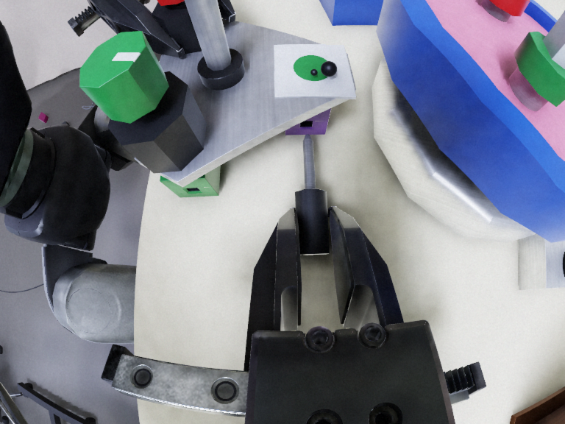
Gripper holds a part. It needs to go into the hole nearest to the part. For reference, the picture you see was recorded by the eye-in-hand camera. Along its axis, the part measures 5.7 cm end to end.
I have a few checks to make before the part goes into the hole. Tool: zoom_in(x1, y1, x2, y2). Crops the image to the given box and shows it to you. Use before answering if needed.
zoom_in(250, 100, 360, 210)
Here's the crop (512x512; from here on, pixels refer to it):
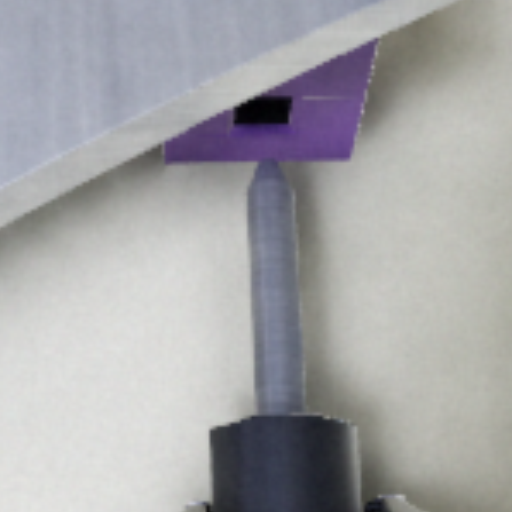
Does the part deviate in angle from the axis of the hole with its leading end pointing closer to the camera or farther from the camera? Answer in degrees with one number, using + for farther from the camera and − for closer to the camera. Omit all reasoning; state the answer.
-4
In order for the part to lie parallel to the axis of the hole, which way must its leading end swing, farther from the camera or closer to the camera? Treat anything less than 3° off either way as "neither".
Farther
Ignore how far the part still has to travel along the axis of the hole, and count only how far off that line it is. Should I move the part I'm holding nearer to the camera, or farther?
I should move it farther.
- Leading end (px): [267, 161]
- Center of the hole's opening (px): [263, 115]
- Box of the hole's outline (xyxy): [234, 98, 292, 130]
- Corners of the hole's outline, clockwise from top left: [235, 100], [292, 98], [289, 129], [234, 130]
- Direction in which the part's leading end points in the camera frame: [-0.02, -0.98, 0.18]
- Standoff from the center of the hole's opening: 8 mm
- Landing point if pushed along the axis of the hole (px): [262, 94]
